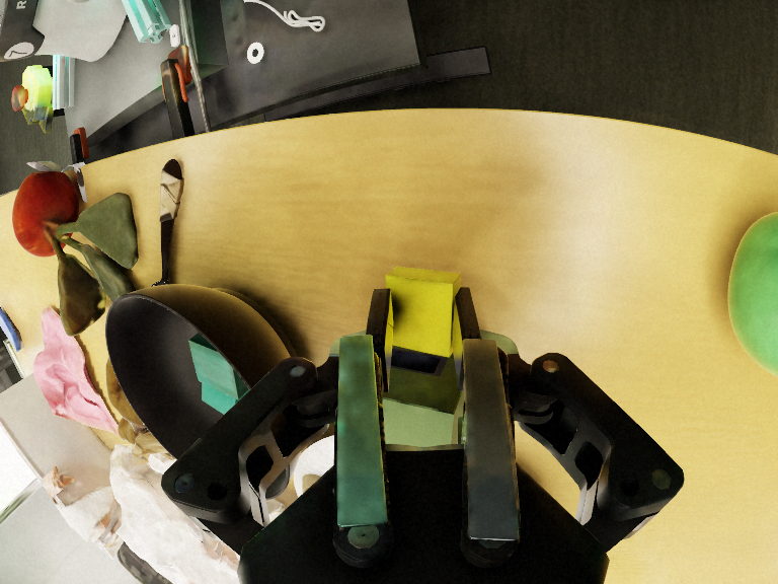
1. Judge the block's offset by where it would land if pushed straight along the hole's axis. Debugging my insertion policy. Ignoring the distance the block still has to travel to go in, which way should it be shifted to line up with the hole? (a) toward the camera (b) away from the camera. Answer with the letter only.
b

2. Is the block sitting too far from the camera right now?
No

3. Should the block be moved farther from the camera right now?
Yes

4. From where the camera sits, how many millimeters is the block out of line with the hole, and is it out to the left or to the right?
7.2 mm, to the right

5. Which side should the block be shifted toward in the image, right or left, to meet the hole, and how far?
Left, 7.2 mm

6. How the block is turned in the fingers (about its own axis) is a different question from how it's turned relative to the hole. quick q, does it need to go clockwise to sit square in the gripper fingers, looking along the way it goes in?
no

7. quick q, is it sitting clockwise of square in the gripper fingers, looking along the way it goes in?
yes

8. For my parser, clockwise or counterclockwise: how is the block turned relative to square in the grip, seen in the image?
clockwise

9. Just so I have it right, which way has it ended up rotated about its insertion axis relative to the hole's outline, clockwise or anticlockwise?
Clockwise
